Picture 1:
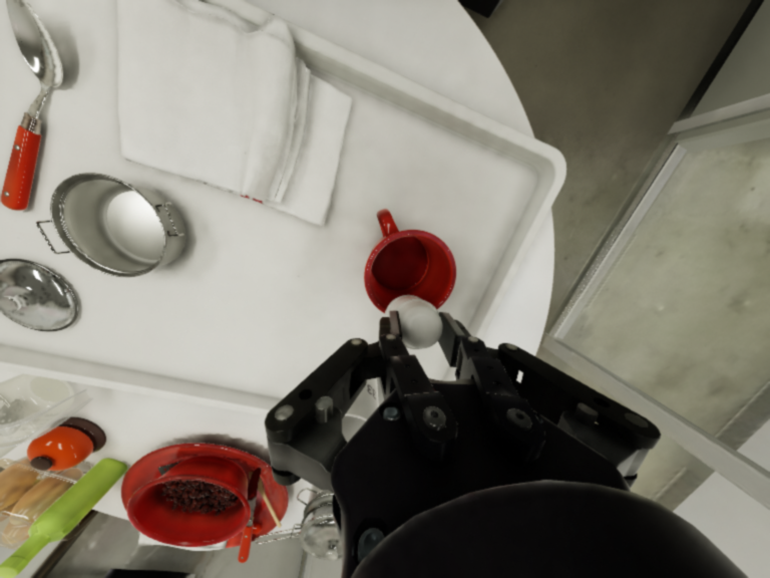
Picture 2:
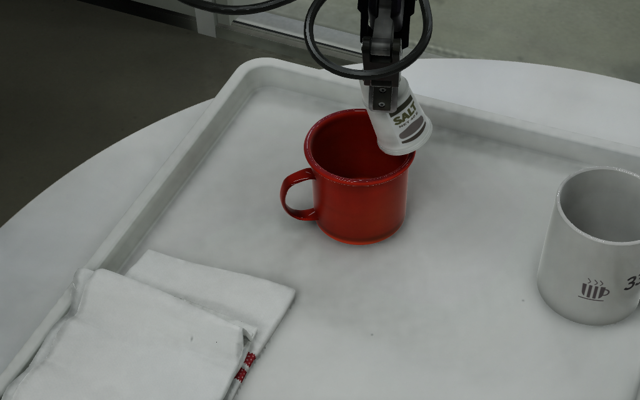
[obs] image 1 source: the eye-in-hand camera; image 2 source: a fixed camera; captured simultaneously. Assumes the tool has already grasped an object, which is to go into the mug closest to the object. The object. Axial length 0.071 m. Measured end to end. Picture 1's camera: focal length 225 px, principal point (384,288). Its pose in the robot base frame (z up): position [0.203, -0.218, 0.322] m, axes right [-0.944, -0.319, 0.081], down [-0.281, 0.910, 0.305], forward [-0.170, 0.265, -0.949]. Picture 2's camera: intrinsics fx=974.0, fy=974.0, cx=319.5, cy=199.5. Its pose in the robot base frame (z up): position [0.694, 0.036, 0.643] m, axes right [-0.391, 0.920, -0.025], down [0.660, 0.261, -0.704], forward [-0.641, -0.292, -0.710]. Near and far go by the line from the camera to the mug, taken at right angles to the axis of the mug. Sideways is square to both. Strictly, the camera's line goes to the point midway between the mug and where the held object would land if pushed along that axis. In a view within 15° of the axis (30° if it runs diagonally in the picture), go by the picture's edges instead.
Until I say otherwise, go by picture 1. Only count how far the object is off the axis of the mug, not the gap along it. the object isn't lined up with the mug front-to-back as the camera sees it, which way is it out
back, away from the camera

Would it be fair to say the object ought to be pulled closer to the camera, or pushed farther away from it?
pulled

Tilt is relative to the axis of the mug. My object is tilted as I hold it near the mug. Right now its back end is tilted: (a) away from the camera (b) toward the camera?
b

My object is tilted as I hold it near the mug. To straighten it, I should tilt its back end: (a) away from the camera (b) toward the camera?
a

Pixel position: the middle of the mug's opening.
(411,278)

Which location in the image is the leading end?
(408,318)

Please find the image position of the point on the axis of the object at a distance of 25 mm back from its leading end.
(412,321)

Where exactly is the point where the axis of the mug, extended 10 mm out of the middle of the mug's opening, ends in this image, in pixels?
(413,280)

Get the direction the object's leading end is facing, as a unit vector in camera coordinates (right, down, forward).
[-0.04, 0.05, 1.00]

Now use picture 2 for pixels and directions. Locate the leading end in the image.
(405,134)

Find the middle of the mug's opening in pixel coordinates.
(360,143)

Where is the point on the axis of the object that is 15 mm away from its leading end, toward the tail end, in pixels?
(398,121)

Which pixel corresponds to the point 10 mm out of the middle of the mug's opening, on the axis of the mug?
(360,134)

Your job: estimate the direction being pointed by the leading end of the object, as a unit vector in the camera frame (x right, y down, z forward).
[0.38, 0.65, 0.66]

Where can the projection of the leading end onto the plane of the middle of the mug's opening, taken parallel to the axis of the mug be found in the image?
(404,149)

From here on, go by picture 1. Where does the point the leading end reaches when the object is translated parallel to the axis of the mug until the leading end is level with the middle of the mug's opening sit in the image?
(405,312)

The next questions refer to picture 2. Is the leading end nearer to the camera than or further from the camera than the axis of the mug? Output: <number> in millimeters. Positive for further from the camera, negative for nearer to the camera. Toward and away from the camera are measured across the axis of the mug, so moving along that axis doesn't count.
-5.6

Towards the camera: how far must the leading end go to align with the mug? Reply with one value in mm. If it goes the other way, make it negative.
-5.6
